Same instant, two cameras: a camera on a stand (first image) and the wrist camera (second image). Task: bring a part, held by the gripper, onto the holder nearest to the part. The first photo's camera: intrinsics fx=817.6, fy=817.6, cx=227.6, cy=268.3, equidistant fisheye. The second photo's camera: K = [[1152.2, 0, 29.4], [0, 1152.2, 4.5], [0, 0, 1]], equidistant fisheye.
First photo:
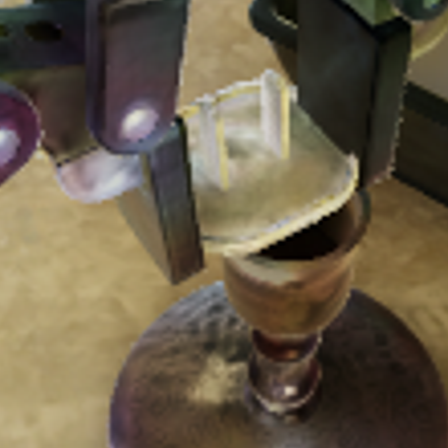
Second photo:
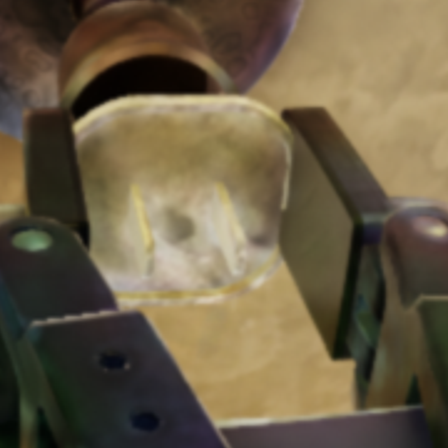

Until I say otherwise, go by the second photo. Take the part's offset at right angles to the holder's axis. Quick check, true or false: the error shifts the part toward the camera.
False
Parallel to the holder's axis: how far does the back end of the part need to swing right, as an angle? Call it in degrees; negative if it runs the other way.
-1
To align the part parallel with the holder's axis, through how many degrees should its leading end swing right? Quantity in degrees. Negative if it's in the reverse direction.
1
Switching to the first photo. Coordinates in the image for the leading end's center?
[246, 167]
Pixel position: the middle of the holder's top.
[290, 203]
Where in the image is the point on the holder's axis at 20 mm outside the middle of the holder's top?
[293, 124]
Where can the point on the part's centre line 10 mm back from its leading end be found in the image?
[244, 129]
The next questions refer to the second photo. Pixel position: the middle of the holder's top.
[150, 135]
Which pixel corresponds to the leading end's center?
[174, 198]
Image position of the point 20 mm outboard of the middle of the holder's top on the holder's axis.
[167, 199]
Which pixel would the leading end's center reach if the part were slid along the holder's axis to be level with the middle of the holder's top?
[171, 186]
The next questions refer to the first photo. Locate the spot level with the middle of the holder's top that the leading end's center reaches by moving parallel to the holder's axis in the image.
[247, 180]
